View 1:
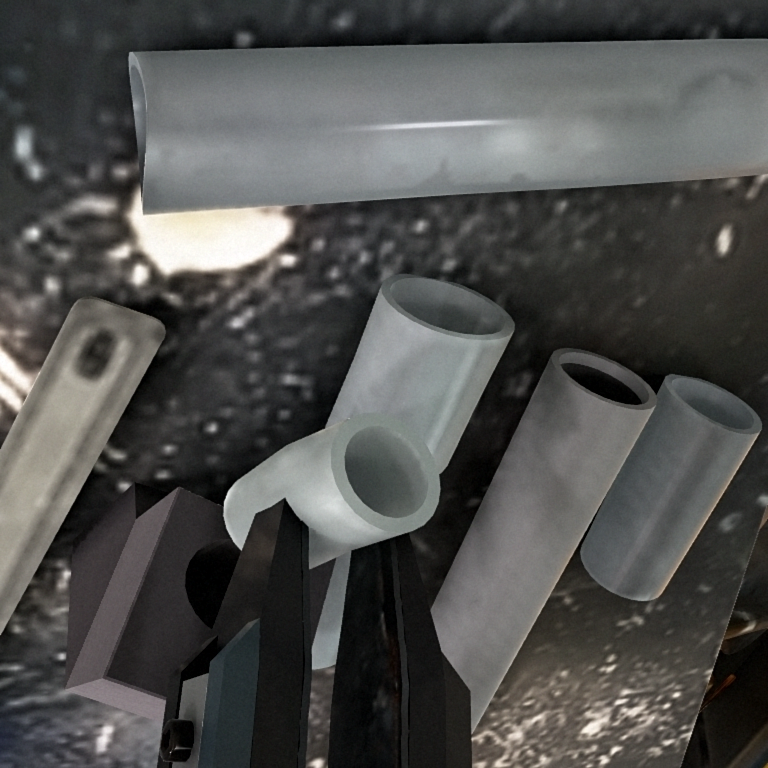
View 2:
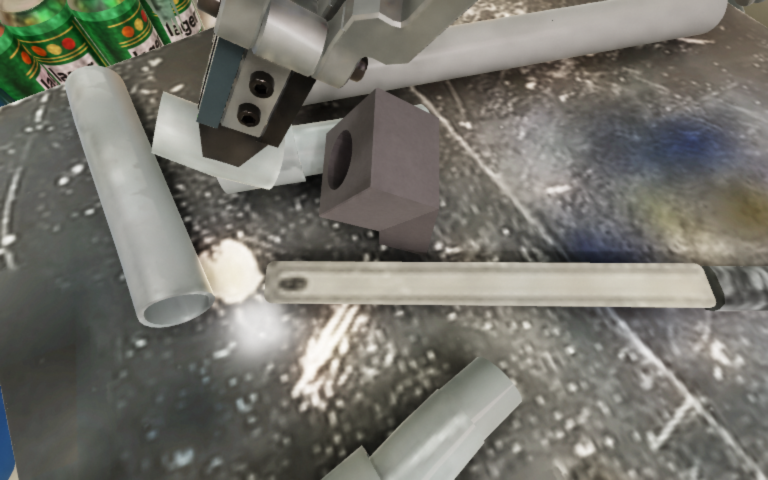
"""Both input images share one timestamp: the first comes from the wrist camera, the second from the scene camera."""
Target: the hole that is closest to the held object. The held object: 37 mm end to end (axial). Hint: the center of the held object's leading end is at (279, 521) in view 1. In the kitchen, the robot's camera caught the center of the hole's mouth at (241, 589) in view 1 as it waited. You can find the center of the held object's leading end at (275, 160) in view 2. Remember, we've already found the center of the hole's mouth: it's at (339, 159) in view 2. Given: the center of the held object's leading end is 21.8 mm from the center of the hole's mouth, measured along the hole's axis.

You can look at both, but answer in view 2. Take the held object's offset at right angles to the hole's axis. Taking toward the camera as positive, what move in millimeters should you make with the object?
4.2 mm

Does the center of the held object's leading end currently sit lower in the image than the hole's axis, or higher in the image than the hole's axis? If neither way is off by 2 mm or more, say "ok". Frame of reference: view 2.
lower

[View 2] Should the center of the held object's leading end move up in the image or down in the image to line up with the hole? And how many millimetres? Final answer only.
up, 7.6 mm

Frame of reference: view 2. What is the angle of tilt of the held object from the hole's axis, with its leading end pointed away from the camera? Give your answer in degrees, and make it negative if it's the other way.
1

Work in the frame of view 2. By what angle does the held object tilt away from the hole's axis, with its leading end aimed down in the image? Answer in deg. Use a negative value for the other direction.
1
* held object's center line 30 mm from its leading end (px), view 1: (364, 481)
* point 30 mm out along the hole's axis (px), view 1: (312, 560)
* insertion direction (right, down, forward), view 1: [-0.52, 0.35, 0.78]
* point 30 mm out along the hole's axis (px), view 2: (260, 132)
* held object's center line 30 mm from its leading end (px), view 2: (182, 130)
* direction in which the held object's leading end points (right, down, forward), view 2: [0.80, 0.20, 0.57]
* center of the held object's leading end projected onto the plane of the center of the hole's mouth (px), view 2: (329, 177)
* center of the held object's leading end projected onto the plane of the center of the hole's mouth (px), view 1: (232, 546)
